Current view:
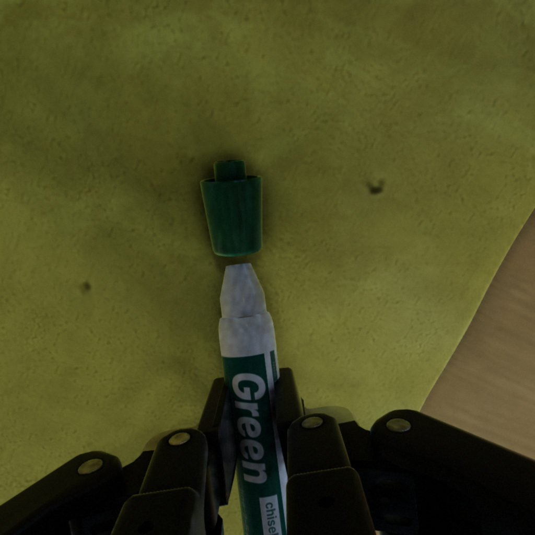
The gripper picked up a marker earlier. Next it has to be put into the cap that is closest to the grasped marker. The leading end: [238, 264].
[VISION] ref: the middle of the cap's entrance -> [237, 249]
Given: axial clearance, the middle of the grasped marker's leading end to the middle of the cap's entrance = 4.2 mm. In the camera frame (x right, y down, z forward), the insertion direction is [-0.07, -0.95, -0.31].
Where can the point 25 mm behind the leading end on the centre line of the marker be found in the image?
[247, 341]

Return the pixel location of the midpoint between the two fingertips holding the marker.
[256, 399]

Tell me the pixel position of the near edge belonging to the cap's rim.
[238, 255]

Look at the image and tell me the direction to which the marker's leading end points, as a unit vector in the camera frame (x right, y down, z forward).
[-0.12, -0.99, 0.03]

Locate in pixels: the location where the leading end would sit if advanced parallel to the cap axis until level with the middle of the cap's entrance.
[237, 252]

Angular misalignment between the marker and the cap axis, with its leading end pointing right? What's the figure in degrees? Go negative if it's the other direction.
-1.4

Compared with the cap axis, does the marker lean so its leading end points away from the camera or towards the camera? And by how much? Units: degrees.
19.6° away

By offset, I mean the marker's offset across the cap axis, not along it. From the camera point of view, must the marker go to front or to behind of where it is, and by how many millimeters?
To behind, 3.0 mm

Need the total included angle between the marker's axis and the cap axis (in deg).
19.6
